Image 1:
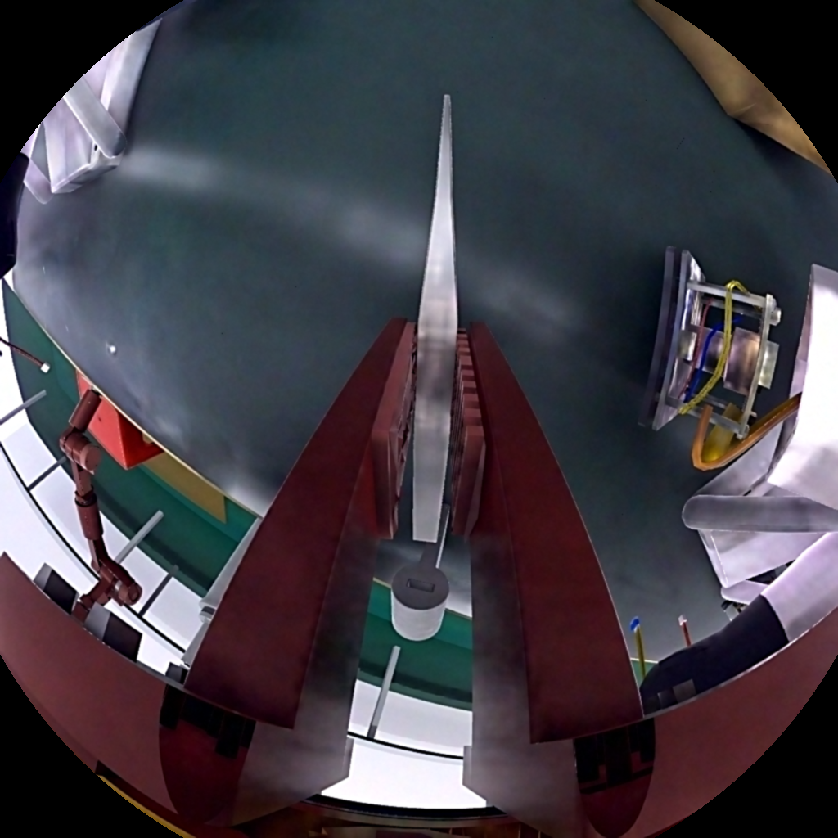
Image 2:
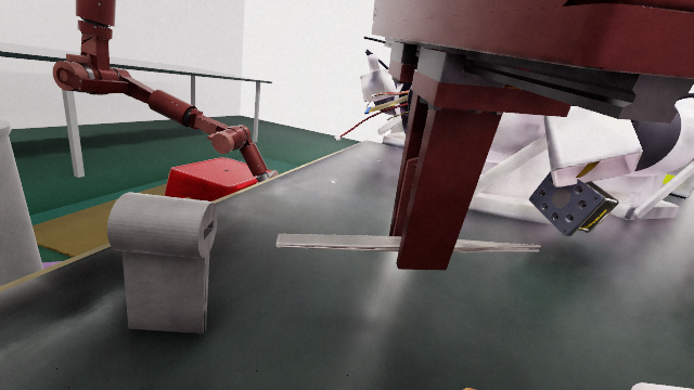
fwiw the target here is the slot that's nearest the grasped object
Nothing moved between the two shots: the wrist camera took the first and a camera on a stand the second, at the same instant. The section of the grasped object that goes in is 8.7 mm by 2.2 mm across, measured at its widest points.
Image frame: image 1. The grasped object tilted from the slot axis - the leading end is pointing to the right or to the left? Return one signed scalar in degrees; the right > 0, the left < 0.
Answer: 0.7
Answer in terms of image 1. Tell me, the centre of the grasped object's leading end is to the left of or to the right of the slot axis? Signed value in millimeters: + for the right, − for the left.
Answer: -0.3
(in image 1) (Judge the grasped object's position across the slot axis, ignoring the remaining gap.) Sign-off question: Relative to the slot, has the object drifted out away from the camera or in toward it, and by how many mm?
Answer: Out away from the camera, 2.0 mm
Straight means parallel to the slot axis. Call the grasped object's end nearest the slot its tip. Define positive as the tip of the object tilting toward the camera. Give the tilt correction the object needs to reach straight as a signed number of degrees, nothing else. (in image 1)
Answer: 4.3
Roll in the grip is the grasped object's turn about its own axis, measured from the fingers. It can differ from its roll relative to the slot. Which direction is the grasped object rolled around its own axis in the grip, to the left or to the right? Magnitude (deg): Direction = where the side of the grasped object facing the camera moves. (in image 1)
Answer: 3.5 deg left
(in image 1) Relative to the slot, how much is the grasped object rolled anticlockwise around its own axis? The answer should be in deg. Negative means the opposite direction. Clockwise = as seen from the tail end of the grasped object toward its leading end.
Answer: 7.7
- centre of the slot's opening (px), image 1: (420, 585)
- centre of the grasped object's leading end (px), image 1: (425, 538)
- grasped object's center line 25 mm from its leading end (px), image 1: (428, 490)
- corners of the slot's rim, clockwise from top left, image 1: (409, 579), (434, 584), (431, 592), (407, 586)
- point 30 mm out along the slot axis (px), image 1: (425, 541)
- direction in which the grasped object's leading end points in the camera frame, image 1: [-0.03, 0.83, 0.56]
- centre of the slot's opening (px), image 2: (208, 229)
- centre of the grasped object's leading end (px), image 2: (277, 240)
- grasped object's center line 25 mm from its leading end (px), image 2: (333, 242)
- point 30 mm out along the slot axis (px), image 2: (279, 237)
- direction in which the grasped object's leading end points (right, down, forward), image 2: [-0.99, -0.05, -0.10]
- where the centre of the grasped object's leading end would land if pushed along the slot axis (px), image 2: (209, 233)
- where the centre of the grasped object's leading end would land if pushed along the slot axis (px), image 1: (420, 581)
